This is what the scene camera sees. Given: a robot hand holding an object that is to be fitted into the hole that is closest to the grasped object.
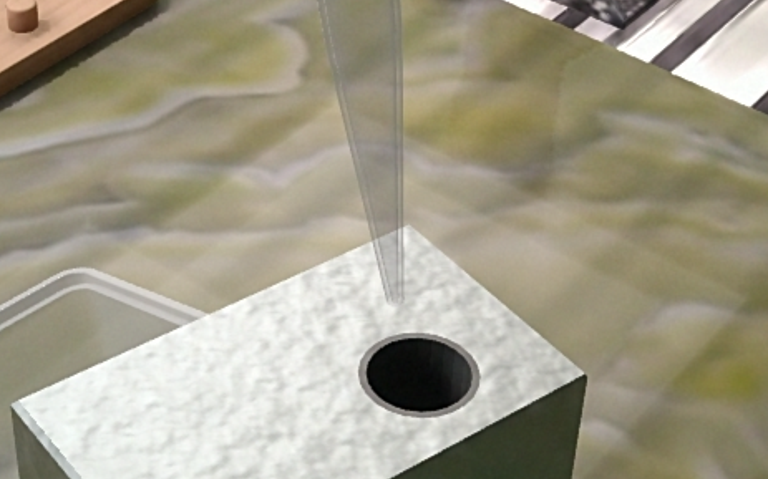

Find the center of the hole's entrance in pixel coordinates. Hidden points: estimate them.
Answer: (419, 374)
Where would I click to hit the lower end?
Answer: (395, 300)
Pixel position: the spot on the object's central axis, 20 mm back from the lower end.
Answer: (378, 159)
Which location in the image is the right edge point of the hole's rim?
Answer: (472, 378)
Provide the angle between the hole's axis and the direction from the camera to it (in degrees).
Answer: 46
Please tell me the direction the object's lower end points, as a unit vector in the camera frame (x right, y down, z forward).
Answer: [0.11, 0.82, 0.57]
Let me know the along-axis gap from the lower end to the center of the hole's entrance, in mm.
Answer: 9.6
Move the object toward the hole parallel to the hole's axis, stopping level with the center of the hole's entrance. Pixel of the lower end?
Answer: (391, 360)
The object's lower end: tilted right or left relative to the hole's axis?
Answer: right
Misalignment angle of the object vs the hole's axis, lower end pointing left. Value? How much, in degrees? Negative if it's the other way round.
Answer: -8
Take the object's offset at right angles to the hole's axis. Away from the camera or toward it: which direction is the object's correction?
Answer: Toward the camera.
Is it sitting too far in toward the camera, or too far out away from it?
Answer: Too far out away from it
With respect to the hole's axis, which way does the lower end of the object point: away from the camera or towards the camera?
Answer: towards
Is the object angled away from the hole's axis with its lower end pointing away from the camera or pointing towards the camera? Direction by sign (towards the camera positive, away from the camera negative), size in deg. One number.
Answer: 3
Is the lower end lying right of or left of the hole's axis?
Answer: left
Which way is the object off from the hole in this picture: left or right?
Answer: left
